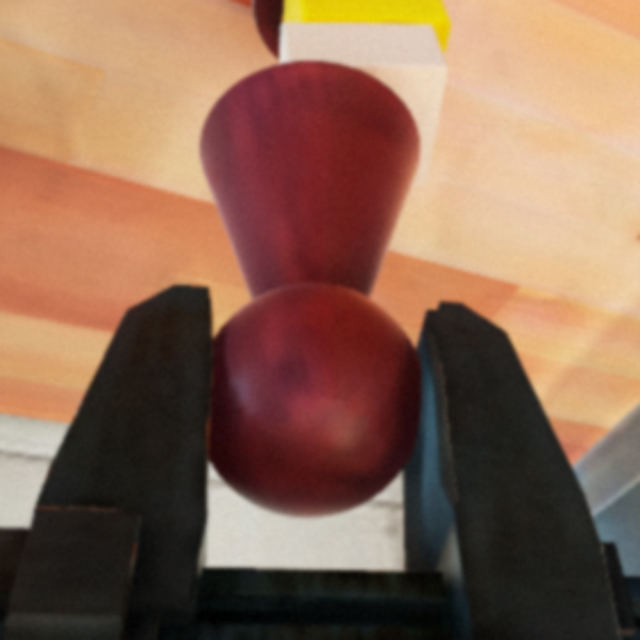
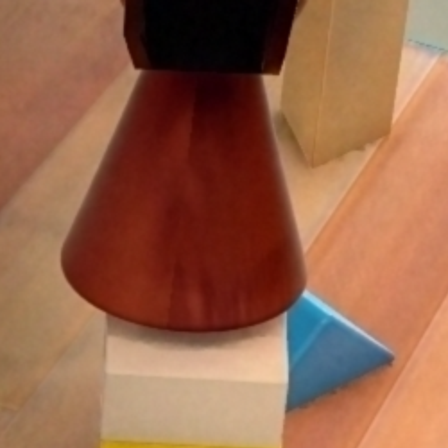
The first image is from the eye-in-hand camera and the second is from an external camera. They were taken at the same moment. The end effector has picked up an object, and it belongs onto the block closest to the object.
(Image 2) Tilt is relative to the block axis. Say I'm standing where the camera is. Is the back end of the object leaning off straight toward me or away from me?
Away

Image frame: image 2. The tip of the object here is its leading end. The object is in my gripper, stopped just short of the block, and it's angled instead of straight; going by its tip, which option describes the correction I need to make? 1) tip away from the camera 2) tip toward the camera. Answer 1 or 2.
1

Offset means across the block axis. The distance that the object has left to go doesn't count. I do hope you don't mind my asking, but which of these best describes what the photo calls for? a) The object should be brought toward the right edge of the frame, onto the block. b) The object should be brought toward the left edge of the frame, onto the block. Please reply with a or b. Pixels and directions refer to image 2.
a

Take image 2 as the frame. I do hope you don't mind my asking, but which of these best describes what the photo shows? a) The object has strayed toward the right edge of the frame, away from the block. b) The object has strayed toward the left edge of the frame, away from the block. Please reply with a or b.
b

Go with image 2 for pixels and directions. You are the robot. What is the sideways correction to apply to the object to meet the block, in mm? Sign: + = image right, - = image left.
+2.8 mm

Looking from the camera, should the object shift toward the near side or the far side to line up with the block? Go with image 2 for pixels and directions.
Near side

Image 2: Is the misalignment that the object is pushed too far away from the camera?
Yes

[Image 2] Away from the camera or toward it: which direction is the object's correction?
Toward the camera.
